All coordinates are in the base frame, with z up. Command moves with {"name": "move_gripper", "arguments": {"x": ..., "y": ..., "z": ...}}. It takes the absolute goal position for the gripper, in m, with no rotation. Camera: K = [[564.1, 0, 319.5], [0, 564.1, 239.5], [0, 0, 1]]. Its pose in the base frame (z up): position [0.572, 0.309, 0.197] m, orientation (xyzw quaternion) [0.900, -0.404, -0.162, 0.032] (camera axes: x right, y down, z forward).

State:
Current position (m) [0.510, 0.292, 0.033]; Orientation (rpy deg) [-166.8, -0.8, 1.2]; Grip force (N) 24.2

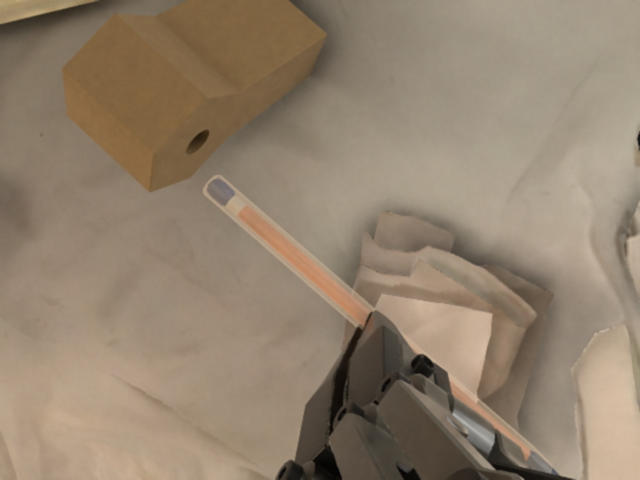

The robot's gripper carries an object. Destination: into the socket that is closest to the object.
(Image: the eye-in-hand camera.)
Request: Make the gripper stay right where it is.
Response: {"name": "move_gripper", "arguments": {"x": 0.510, "y": 0.292, "z": 0.033}}

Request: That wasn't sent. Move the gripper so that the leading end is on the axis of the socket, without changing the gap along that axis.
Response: {"name": "move_gripper", "arguments": {"x": 0.517, "y": 0.292, "z": 0.032}}
